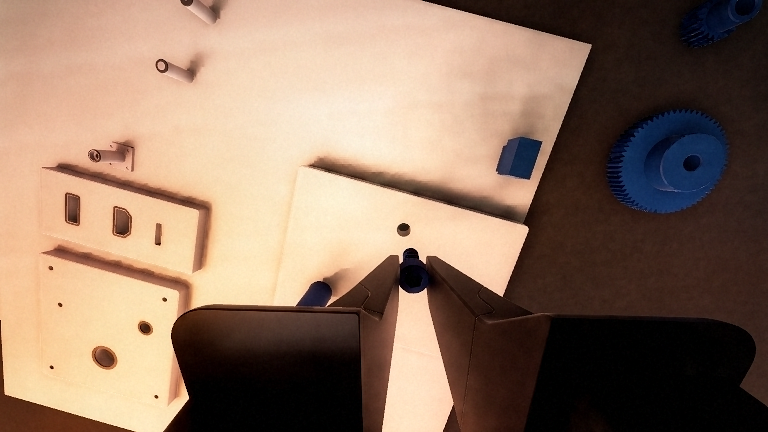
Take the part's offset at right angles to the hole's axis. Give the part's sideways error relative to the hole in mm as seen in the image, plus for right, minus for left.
+3 mm
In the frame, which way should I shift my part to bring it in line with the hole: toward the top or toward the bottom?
top
